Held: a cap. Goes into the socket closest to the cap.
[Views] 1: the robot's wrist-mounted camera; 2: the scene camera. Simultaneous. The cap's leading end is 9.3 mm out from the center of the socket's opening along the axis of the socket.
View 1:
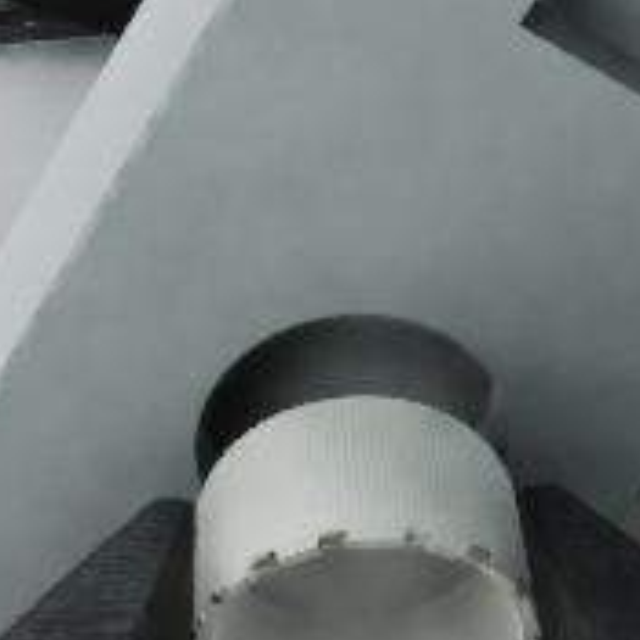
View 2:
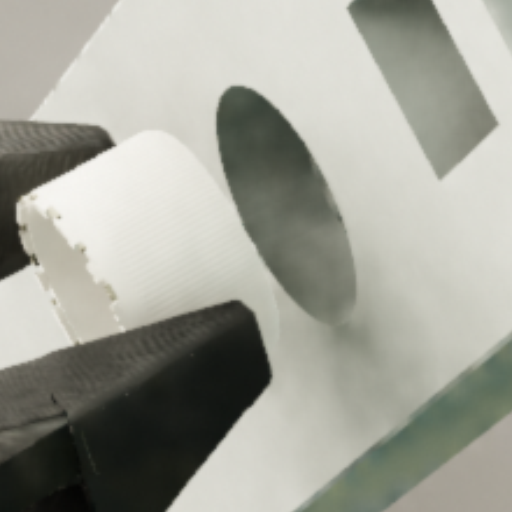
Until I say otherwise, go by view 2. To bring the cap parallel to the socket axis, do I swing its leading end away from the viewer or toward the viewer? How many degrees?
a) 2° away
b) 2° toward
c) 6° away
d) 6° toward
c
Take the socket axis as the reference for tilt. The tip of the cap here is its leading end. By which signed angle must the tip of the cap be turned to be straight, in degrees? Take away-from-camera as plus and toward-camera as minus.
+6°
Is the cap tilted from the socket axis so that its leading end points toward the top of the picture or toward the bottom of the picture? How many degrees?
Up, 4°
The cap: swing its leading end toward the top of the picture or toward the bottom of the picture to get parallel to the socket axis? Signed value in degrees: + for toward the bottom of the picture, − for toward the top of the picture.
4
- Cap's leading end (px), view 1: (355, 507)
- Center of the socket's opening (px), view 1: (352, 448)
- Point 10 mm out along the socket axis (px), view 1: (360, 511)
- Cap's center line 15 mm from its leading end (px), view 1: (365, 628)
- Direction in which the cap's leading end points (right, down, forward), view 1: [-0.04, -0.66, 0.75]
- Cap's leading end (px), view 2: (216, 236)
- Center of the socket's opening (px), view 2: (285, 206)
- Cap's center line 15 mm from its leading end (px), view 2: (107, 298)
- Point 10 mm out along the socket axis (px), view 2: (213, 240)
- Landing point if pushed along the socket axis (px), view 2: (283, 204)
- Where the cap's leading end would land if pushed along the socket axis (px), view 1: (348, 449)
